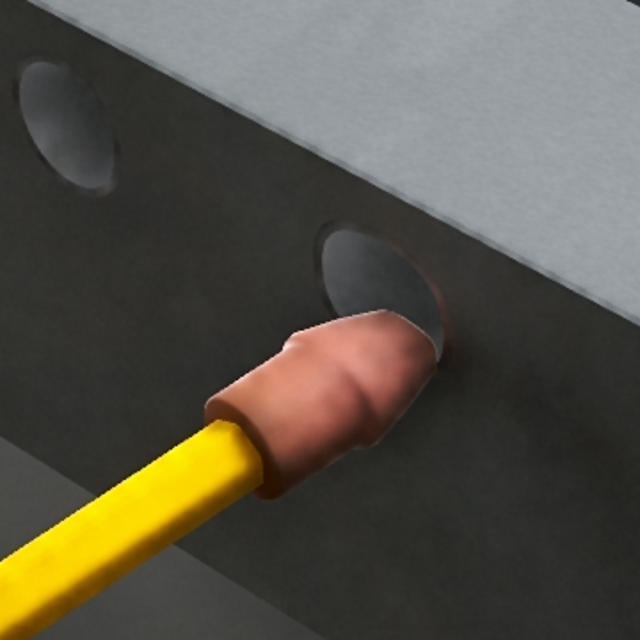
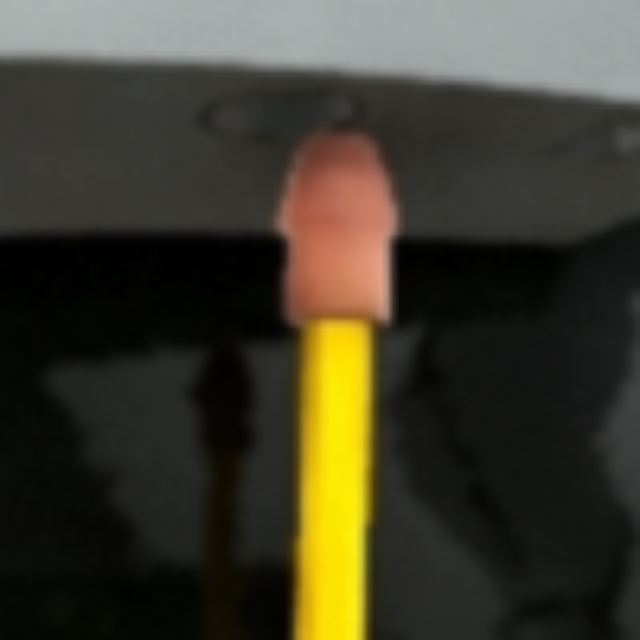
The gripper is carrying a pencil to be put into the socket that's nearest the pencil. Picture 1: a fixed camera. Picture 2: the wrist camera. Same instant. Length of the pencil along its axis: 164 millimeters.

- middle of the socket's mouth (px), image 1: (382, 299)
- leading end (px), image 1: (414, 336)
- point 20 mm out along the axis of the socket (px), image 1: (238, 393)
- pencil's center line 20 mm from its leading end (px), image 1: (258, 439)
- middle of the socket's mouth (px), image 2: (281, 114)
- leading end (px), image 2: (338, 136)
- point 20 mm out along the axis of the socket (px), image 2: (300, 280)
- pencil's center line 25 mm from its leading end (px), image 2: (337, 346)
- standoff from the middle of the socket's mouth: 3 mm
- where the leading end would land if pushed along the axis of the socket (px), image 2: (335, 116)
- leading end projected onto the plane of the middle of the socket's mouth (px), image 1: (431, 324)

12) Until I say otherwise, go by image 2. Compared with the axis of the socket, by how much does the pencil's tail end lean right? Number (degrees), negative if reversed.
-6.7

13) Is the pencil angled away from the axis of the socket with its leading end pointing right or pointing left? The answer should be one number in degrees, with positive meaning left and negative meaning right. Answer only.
-6.7

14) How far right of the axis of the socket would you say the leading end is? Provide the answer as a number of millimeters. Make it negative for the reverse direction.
6

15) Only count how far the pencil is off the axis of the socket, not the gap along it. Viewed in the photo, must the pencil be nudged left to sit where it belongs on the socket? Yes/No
Yes

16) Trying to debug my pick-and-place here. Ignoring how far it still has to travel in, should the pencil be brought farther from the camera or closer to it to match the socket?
Closer

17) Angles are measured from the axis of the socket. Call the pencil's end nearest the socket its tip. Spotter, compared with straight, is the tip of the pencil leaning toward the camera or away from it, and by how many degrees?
Toward the camera, 2.5°

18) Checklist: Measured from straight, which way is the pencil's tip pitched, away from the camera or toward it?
The tip is pitched 2.5° toward the camera.

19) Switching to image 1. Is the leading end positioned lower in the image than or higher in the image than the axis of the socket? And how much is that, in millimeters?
5 mm lower

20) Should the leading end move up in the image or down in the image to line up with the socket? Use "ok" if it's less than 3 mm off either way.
up
